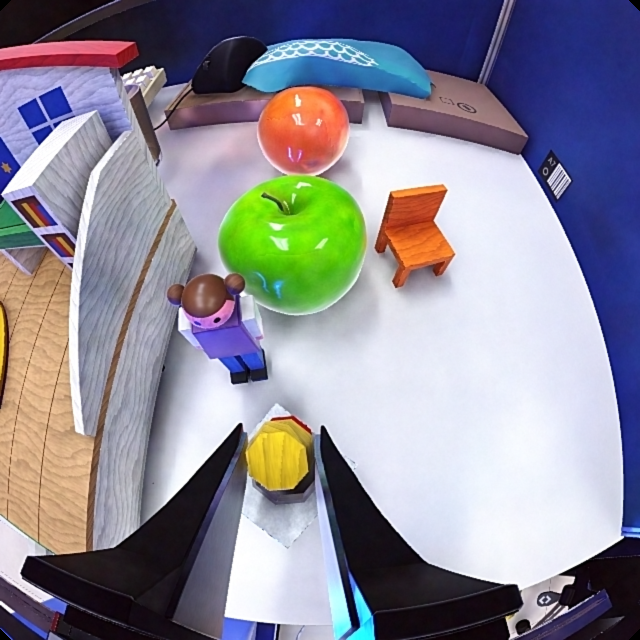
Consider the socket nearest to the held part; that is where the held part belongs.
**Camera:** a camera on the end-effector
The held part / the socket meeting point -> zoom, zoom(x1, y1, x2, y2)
zoom(170, 310, 400, 540)
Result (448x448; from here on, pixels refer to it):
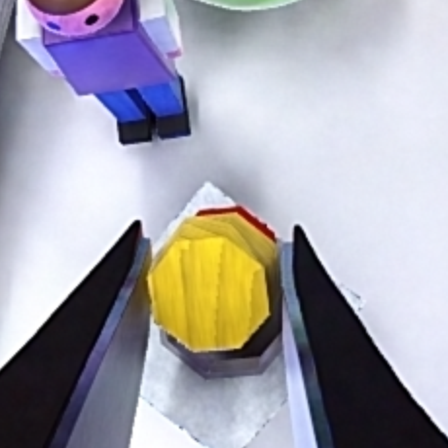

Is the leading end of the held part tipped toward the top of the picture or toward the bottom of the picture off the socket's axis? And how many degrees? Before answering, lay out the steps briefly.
Leading end at (227, 255)
30 mm back along its center line: (212, 286)
If it were straight, that would be at (213, 250)
The difference has a component of 35.9 px toward the bottom of the picture
At about 5.94 px/mm, that's 35.9 / 5.94 = 6.0 mm
Its back end leans asin(6.0 / 30) = 12° that way, so its leading end points toward the top of the picture
Answer: up, 12°

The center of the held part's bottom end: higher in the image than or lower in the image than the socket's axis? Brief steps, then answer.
Leading end at (227, 255), socket at (225, 312)
Gap along the axis ≈ 4.8 mm
Pushed straight in, it lands at (229, 255)
Its miss has a component of 56.6 px toward the top of the picture
Scale that way ≈ 4.42 px/mm
Offset = 56.6 / 4.42 = 12.8 mm
Answer: higher

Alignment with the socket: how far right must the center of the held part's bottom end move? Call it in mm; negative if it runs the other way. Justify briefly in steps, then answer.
Leading end at (227, 255), socket at (225, 312)
Gap along the axis ≈ 4.8 mm
Pushed straight in, it lands at (229, 255)
Its miss has a component of 3.0 px right
Scale that way ≈ 4.56 px/mm
Offset = 3.0 / 4.56 = 0.7 mm
Answer: -0.7

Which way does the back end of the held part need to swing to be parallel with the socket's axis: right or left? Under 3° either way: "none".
none

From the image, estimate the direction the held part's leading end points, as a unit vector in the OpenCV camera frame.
[-0.03, 0.22, 0.98]

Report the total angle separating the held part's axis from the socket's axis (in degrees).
12°
